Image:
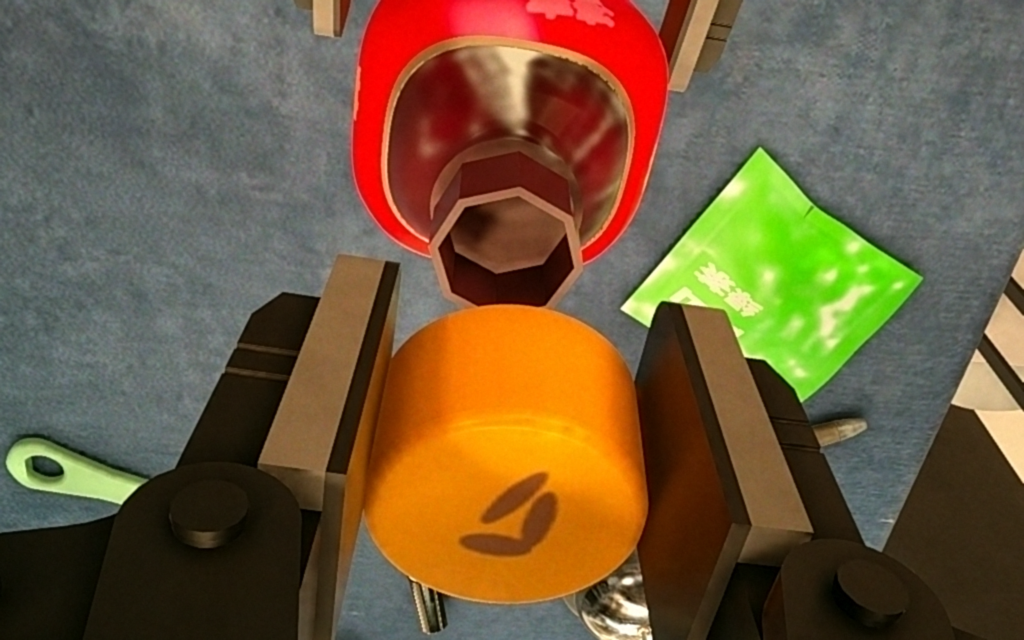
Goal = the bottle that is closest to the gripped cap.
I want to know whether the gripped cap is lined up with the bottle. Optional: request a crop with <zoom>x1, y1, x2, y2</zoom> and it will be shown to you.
<zoom>290, 40, 840, 590</zoom>
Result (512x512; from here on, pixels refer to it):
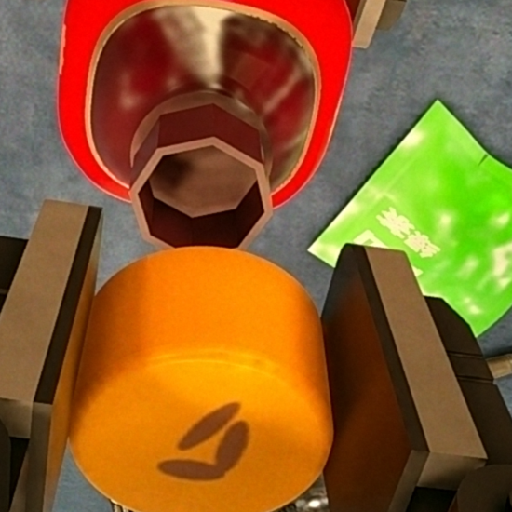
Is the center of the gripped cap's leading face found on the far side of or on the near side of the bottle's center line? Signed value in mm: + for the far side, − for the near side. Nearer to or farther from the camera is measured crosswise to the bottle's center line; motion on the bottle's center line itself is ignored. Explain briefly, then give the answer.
Leading end at (202, 339), bottle at (201, 203)
Gap along the axis ≈ 43.0 mm
Pushed straight on, it lands at (202, 182)
Its miss has a component of 20.9 px to the near side
Scale that way ≈ 5.17 px/mm
Offset = 20.9 / 5.17 = 4.0 mm
Answer: -4.0
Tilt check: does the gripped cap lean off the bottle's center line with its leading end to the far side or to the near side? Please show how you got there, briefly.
Leading end at (202, 339)
10 mm back along its center line: (201, 397)
If it were straight, that would be at (202, 392)
The difference has a component of 5.4 px to the far side
At about 6.38 px/mm, that's 5.4 / 6.38 = 0.8 mm
Its back end leans asin(0.8 / 10) = 5° that way, so its leading end points to the near side
Answer: Near side
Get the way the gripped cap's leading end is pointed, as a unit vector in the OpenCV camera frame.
[0.01, -0.61, 0.79]
